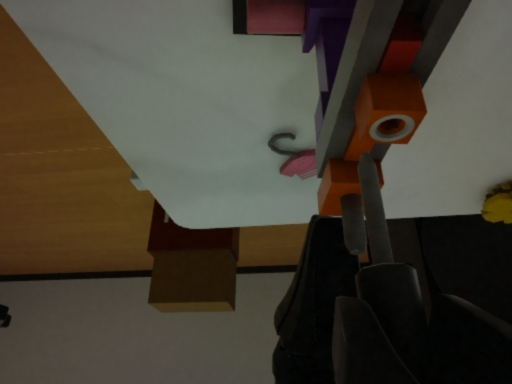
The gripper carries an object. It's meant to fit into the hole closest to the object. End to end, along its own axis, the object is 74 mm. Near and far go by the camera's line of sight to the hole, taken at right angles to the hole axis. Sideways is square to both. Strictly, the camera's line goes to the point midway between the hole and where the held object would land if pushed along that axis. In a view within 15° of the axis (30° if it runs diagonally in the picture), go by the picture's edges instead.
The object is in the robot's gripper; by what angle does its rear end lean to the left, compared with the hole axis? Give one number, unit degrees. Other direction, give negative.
-1

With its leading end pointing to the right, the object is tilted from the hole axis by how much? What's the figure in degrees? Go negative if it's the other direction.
-1

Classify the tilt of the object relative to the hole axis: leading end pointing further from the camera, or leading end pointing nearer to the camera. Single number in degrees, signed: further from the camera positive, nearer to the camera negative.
-4

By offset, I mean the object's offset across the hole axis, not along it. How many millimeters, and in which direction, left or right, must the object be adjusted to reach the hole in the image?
10.1 mm, right

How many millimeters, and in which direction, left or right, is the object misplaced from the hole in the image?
10.1 mm, left
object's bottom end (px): (364, 153)
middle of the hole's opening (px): (391, 128)
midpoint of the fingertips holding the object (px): (388, 323)
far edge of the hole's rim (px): (392, 137)
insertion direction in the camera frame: [0.01, -0.87, 0.49]
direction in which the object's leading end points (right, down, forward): [-0.03, -0.90, 0.44]

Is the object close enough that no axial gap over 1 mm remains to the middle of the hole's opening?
no
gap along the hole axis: 9.4 mm
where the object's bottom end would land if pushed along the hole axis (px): (361, 130)
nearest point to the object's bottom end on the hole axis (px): (396, 151)
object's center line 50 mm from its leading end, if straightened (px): (386, 302)
